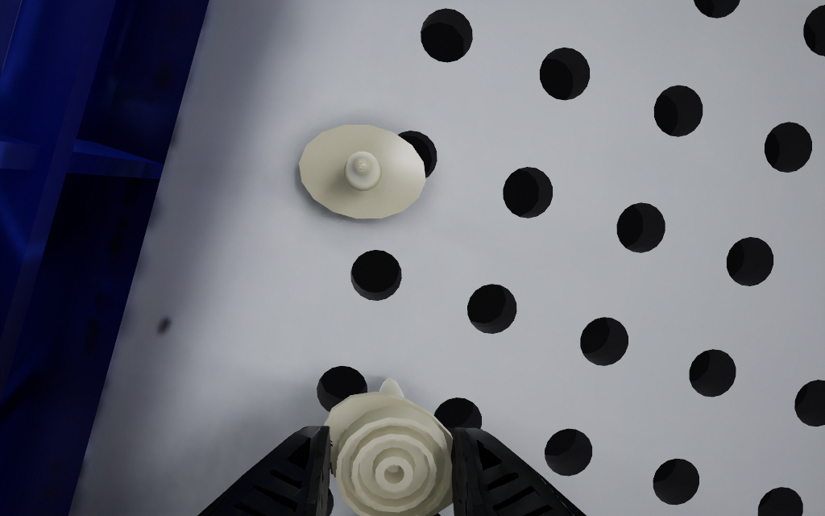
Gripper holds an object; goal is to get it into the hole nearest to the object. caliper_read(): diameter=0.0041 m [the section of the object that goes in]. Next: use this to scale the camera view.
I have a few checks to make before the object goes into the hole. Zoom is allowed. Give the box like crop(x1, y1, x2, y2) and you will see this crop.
crop(230, 220, 490, 480)
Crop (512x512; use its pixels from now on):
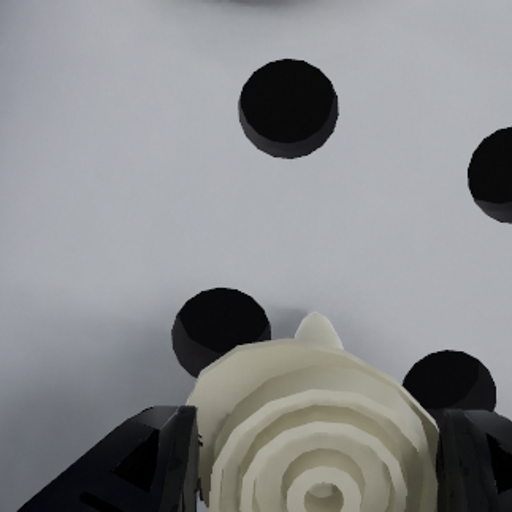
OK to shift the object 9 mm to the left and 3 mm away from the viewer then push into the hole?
No. Tilt the object's rear end 5.3 degrees toward the viewer, pivoting on its leading end. Then make that move, and slide it straight in.
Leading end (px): (314, 310)
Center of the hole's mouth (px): (221, 336)
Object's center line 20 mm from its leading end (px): (318, 393)
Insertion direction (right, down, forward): [-0.07, -0.09, 0.99]
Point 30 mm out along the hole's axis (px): (209, 443)
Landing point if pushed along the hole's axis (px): (313, 304)
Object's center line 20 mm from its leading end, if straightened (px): (322, 373)
